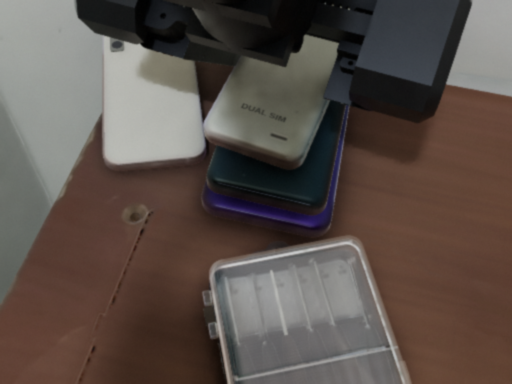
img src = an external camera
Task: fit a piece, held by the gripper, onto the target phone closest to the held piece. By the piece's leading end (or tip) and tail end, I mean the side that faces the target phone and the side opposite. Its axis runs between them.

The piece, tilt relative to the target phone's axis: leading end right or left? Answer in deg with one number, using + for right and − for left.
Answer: 4
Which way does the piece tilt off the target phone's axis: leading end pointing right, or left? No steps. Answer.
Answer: Right
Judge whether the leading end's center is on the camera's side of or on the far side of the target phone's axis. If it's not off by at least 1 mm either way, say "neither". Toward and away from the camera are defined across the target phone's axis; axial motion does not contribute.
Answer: Far side
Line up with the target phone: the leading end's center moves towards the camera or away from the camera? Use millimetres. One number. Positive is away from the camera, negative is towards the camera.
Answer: -18.4
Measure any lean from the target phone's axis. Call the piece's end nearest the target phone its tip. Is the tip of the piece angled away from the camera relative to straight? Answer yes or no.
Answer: yes
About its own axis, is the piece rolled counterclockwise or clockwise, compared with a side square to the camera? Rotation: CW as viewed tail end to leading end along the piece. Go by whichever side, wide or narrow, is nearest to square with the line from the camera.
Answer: Clockwise
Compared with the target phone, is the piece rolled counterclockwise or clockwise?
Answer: Clockwise
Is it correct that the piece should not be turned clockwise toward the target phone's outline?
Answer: Yes
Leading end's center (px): (288, 74)
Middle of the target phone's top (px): (288, 103)
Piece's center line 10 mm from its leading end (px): (288, 63)
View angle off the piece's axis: 42°
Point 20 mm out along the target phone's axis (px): (291, 80)
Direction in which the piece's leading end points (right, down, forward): [0.04, 0.50, 0.86]
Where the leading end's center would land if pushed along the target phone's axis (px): (287, 82)
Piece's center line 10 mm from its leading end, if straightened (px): (289, 62)
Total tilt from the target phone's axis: 6°
